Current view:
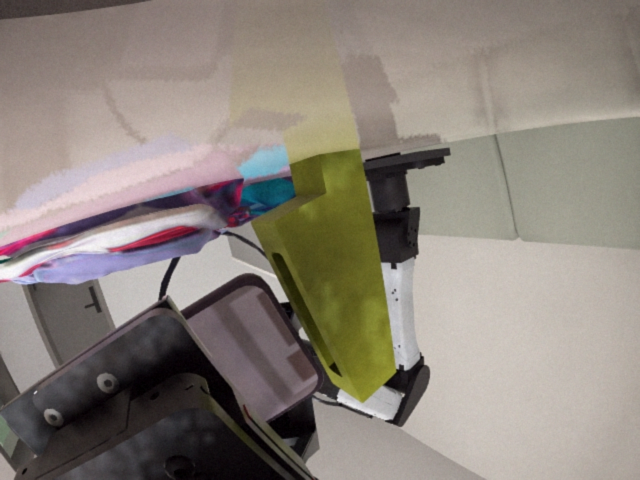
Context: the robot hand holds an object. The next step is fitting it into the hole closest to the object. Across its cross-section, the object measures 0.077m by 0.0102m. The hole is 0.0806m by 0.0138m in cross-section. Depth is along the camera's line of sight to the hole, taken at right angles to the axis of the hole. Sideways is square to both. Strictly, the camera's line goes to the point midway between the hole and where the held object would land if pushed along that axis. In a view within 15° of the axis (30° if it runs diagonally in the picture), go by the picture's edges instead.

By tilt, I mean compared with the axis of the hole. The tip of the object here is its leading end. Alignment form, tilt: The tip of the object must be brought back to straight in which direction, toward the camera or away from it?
The tip must be brought back 10° away from the camera.

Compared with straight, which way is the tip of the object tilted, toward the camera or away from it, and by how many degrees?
Toward the camera, 10°

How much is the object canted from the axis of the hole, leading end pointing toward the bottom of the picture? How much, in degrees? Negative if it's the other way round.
2
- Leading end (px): [295, 329]
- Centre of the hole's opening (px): [308, 320]
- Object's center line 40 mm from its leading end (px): [228, 371]
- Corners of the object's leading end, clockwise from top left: [260, 273], [264, 277], [326, 378], [319, 370]
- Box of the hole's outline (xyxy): [269, 251, 343, 378]
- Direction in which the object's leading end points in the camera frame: [0.82, -0.50, 0.29]
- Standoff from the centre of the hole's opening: 8.7 mm
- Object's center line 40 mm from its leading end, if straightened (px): [229, 375]
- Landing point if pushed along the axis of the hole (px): [308, 320]
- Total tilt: 10°
